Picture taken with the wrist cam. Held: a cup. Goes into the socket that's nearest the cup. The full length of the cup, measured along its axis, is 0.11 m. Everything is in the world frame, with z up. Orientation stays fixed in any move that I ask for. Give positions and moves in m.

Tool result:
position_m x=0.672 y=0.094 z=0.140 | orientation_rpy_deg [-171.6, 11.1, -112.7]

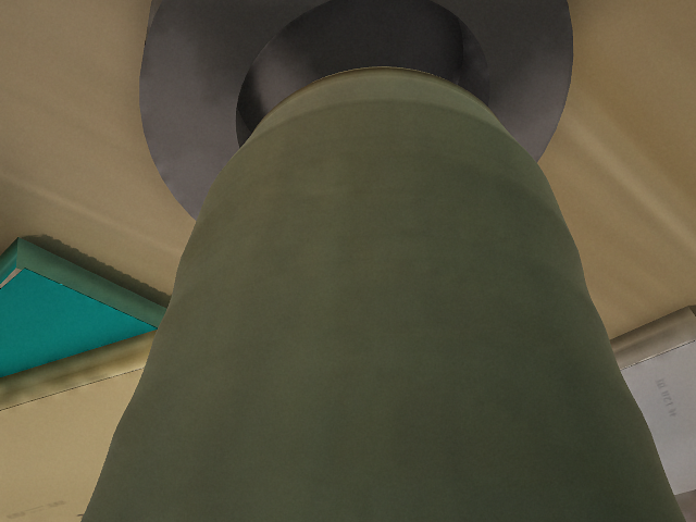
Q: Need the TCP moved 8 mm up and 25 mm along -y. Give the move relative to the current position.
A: x=0.000 y=-0.025 z=0.008
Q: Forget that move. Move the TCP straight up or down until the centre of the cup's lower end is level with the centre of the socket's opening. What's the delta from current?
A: x=0.000 y=0.000 z=-0.039
